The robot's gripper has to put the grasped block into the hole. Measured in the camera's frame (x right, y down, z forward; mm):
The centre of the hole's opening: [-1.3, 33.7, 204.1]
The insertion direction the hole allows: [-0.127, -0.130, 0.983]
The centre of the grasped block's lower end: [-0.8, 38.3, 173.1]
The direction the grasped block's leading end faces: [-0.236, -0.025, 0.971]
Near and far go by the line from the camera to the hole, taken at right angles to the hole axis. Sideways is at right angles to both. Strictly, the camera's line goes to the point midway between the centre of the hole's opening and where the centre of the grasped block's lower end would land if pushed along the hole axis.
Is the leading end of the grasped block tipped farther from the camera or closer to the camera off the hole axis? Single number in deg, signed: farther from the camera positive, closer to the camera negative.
3
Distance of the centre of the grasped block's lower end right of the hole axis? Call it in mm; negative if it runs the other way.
-3.4
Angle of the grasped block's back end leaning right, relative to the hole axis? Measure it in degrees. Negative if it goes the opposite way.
8
